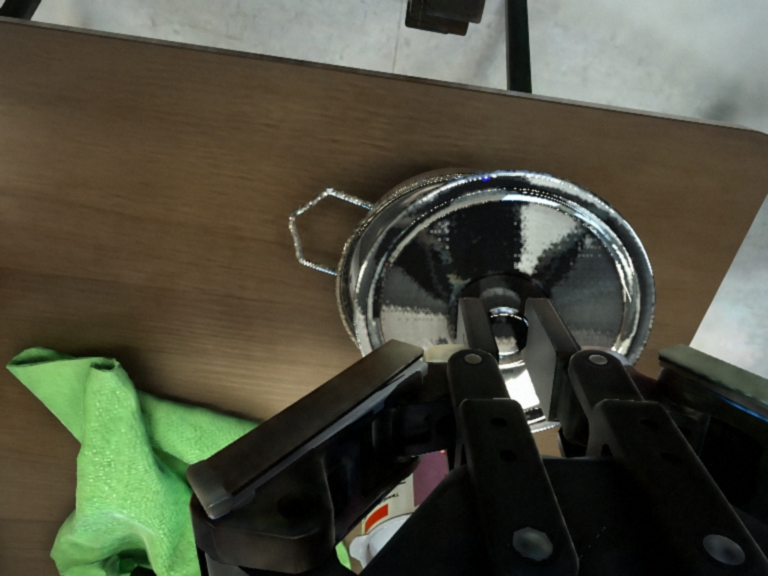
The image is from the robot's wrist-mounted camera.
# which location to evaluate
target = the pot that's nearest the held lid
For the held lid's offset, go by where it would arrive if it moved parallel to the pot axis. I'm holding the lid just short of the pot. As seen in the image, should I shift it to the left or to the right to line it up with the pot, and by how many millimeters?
To the left, 12 mm
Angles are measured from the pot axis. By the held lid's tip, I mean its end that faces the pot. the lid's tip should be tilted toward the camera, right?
yes
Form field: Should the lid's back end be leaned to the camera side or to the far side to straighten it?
The back end should be leaned 6° to the far side.
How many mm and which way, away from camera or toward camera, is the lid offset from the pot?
8 mm toward the camera.
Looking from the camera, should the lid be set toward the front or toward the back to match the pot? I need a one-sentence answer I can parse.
It should be set toward the back.
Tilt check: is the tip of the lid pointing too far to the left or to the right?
right
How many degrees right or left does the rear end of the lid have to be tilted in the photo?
2° right.
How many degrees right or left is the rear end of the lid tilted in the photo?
2° left.
